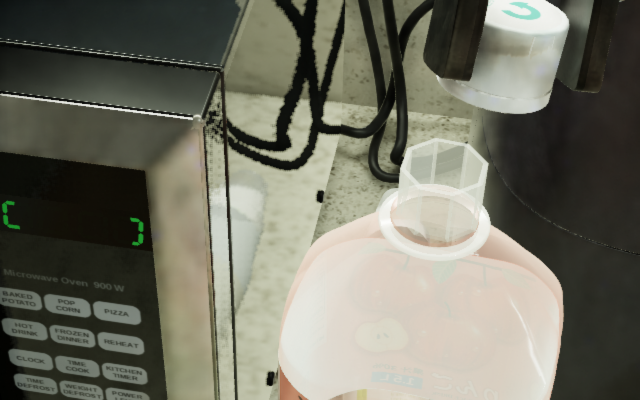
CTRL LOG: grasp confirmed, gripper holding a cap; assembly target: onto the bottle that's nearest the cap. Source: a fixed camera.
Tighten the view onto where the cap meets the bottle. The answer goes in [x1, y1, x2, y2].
[320, 0, 620, 300]
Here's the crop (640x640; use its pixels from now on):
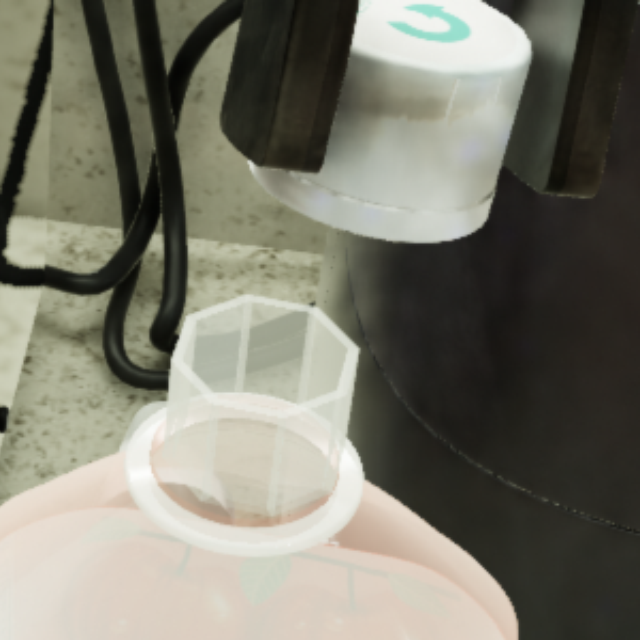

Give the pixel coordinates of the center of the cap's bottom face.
[367, 185]

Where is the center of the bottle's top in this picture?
[266, 354]

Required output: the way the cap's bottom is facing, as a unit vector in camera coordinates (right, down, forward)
[-0.17, 0.84, 0.52]

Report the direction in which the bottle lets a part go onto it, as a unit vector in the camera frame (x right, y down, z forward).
[-0.02, 0.74, 0.67]

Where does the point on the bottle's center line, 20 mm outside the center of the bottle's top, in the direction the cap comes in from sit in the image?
[280, 235]

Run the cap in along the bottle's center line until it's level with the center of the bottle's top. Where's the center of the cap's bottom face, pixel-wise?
[345, 343]

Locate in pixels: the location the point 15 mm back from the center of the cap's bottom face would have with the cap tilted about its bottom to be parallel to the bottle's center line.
[382, 87]

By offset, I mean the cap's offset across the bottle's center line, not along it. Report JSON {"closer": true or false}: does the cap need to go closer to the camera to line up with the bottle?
{"closer": true}

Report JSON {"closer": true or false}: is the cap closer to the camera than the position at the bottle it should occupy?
{"closer": false}

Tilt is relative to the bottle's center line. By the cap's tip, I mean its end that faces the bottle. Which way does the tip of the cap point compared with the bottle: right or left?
Left

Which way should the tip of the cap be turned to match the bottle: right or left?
Right

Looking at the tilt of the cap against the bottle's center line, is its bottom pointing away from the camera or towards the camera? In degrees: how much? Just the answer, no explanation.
12° towards
